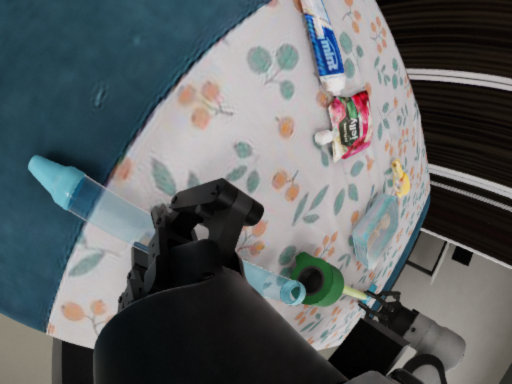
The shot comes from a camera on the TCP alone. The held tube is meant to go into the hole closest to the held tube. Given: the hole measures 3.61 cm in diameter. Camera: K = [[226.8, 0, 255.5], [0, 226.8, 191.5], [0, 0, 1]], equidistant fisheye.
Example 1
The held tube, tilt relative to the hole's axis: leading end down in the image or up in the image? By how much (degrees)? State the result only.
down, 1.3 degrees

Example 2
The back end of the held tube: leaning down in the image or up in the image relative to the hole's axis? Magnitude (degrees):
up, 1.3 degrees

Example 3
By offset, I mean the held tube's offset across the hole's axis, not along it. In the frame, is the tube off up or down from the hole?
down

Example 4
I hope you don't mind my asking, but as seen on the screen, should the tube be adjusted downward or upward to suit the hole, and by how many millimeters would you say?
Upward, 23 mm

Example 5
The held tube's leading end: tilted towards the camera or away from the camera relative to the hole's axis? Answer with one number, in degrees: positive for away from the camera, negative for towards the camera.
-6.5

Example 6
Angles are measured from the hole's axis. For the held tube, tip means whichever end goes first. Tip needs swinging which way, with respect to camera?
Away from the camera.
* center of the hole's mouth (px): [310, 280]
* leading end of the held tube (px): [296, 294]
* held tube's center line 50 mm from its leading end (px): [270, 285]
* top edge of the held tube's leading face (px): [300, 283]
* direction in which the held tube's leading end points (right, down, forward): [0.70, 0.49, 0.51]
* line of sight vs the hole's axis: 29.4 degrees

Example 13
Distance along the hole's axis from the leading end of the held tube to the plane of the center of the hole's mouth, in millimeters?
Hard to tell at this size: probably 0 to 30 mm. A closer look would settle it.
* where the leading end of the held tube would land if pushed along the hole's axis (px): [305, 296]
